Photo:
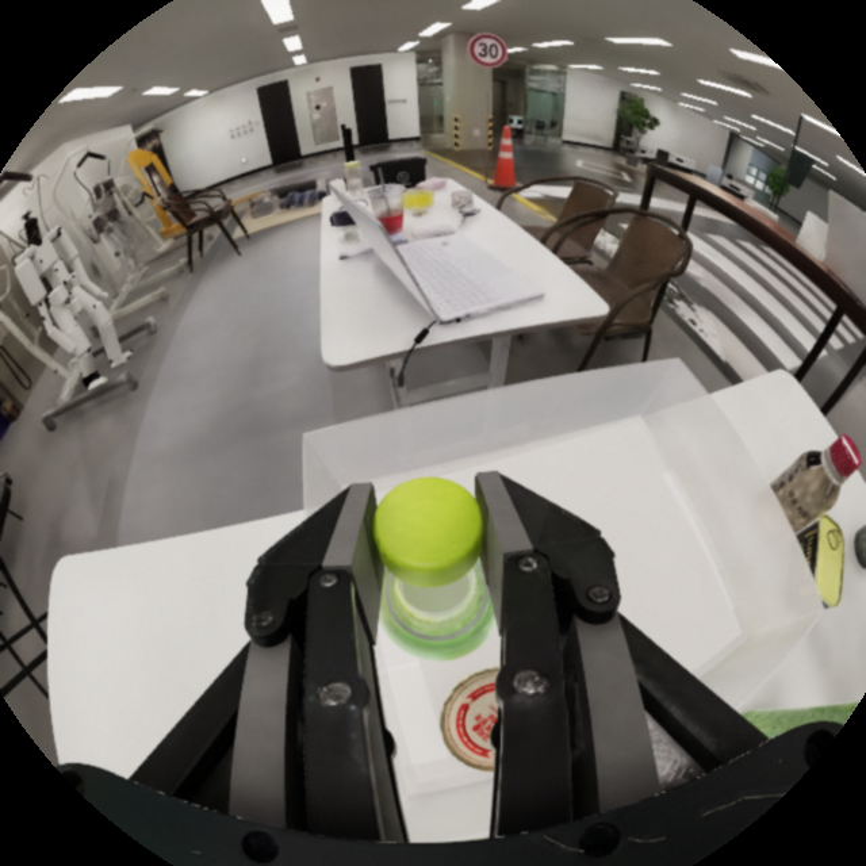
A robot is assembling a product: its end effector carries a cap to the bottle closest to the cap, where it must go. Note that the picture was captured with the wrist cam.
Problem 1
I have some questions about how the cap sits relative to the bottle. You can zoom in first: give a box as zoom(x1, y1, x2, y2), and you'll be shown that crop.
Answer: zoom(310, 440, 540, 670)
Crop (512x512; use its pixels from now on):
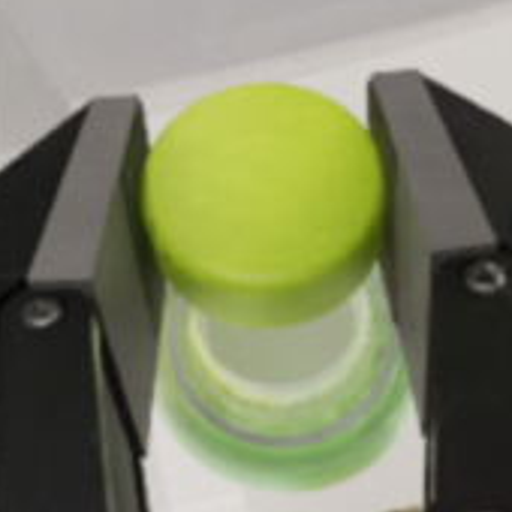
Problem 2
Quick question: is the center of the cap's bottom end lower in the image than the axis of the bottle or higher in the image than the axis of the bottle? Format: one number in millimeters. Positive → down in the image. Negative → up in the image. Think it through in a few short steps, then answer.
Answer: Bottom at (267, 223), bottle at (277, 303)
Gap along the axis ≈ 21.3 mm
Pushed straight on, it lands at (274, 266)
Its miss has a component of 37.1 px up in the image
Scale that way ≈ 6.18 px/mm
Offset = 37.1 / 6.18 = 6.0 mm
Answer: -6.0
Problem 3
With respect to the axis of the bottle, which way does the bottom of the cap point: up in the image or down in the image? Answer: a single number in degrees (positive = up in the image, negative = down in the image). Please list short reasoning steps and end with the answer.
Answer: Bottom at (267, 223)
10 mm back along its center line: (261, 184)
If it were straight, that would be at (263, 196)
The difference has a component of 13.0 px up in the image
At about 7.76 px/mm, that's 13.0 / 7.76 = 1.7 mm
Its top leans asin(1.7 / 10) = 10° that way, so its bottom points down in the image
Answer: -10
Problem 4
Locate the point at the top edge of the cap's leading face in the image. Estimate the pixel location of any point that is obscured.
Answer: (269, 129)
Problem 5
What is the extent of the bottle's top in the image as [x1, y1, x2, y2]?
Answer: [194, 224, 360, 385]
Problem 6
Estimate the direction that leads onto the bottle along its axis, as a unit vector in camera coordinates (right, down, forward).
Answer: [0.04, 0.59, 0.81]
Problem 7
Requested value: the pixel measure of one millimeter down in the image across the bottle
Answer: 6.2
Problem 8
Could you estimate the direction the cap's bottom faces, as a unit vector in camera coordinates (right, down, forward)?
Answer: [0.06, 0.72, 0.69]
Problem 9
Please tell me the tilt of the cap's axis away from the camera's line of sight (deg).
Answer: 29°
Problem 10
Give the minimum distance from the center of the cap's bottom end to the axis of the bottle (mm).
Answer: 6.0 mm
